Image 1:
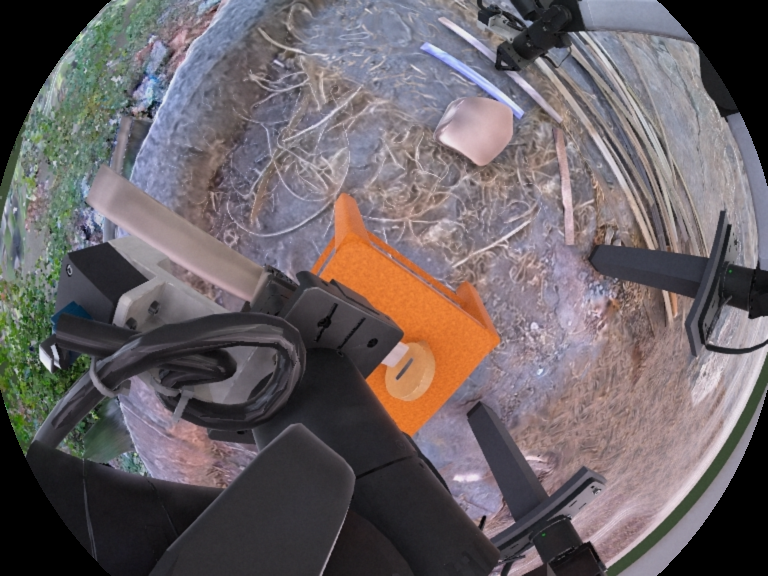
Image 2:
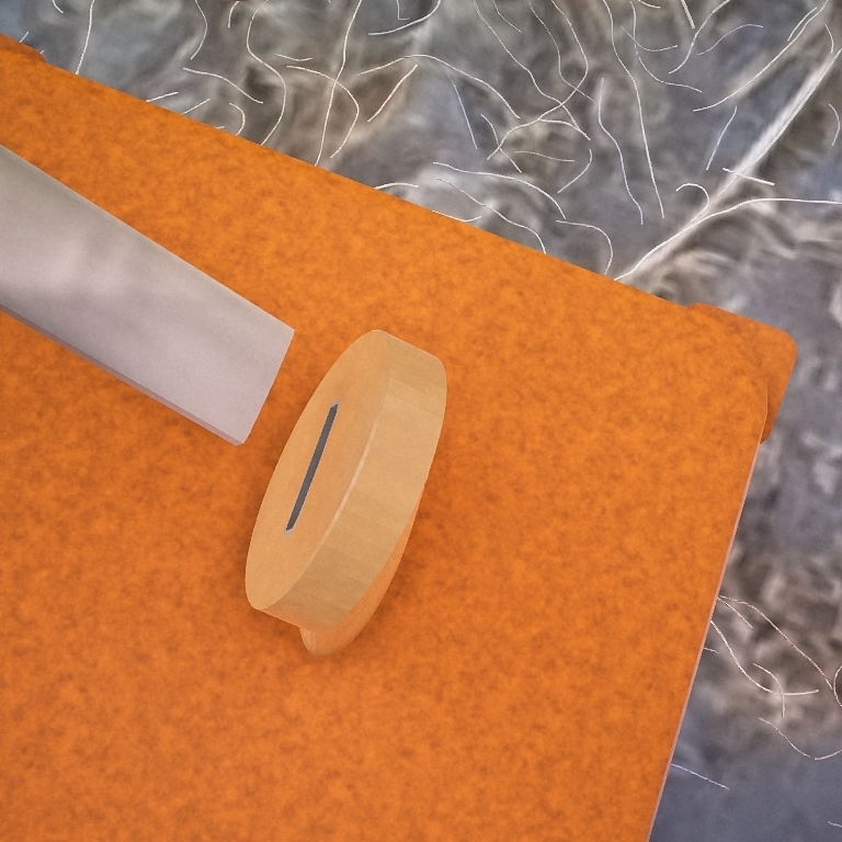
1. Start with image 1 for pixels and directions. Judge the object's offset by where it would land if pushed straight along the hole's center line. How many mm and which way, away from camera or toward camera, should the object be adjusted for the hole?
4.6 mm away from the camera.
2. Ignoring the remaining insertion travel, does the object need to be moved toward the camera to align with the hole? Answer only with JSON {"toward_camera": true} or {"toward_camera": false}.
{"toward_camera": false}
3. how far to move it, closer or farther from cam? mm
farther, 4.6 mm
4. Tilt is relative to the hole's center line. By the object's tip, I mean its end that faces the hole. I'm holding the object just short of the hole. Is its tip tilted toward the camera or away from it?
Away from the camera.
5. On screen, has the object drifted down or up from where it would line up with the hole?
Up
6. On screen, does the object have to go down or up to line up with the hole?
Down
